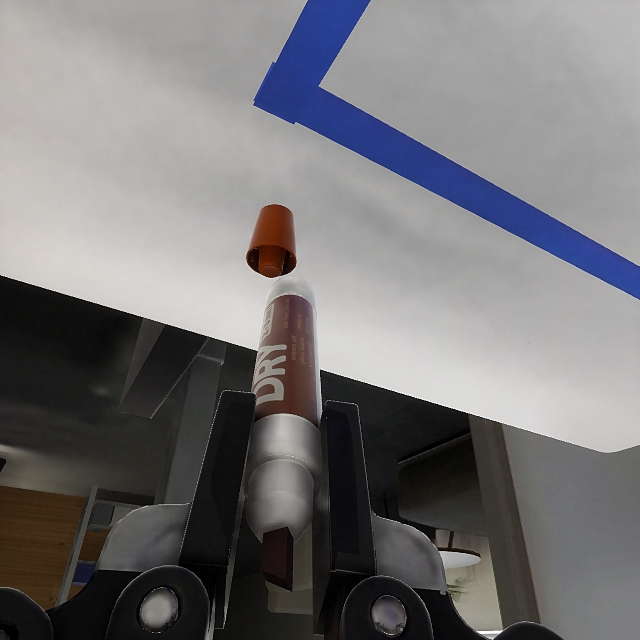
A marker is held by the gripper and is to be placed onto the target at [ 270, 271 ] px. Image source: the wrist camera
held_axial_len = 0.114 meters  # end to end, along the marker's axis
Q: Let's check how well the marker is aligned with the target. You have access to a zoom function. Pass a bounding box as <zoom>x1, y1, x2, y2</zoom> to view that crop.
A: <zoom>200, 220, 370, 390</zoom>
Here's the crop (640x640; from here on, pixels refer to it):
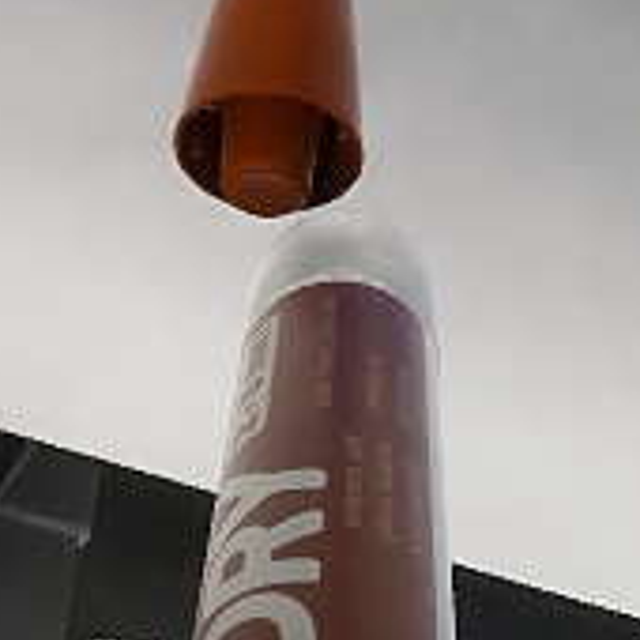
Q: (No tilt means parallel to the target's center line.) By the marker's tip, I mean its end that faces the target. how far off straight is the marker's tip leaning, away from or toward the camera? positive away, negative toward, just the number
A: +30.8°
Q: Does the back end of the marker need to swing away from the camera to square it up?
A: Yes
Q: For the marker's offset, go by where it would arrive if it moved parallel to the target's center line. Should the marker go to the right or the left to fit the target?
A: It should go to the left.
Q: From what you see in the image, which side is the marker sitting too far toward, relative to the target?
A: The right
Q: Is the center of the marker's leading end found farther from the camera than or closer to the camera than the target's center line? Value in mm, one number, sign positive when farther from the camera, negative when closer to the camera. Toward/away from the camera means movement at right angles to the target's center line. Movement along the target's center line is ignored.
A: 1
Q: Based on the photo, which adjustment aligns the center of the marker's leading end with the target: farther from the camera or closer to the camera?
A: Closer
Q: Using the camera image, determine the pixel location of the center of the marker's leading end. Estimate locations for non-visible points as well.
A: [343, 295]
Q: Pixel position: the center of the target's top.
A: [264, 194]
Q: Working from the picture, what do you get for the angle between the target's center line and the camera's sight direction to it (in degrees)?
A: 50.9
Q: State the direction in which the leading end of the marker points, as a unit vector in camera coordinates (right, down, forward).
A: [-0.03, -0.43, 0.90]
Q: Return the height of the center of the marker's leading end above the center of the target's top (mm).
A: 10
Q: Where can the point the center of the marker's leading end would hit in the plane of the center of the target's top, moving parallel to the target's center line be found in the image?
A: [350, 212]
